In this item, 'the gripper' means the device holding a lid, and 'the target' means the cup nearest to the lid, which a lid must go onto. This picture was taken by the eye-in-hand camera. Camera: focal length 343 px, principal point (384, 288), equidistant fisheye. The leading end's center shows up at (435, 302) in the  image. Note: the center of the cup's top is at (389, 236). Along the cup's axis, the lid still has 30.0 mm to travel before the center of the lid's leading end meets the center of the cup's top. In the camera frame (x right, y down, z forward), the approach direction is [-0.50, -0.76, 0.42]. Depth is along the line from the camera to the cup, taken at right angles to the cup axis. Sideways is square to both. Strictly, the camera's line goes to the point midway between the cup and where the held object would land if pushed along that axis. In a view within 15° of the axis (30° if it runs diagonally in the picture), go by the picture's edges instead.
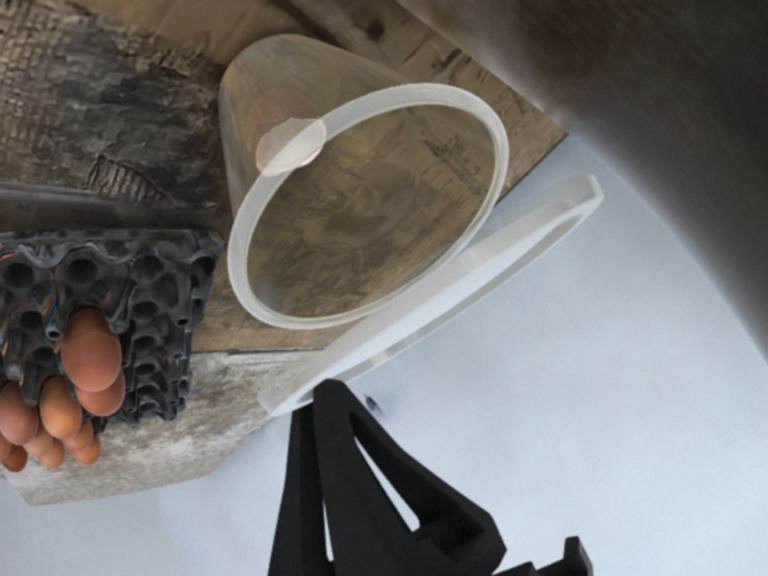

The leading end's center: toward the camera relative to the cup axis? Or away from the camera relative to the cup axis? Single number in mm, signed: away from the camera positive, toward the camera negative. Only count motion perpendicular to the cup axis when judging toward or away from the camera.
-4.5
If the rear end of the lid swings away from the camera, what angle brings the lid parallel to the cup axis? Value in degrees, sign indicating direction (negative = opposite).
-12.0
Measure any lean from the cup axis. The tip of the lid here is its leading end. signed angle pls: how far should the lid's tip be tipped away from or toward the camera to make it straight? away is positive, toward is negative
+12.0°
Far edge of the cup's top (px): (424, 283)
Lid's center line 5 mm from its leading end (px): (444, 316)
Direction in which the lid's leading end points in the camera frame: [-0.52, -0.82, 0.22]
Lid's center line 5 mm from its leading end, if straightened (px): (445, 315)
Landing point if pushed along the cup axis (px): (384, 232)
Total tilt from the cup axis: 12.3°
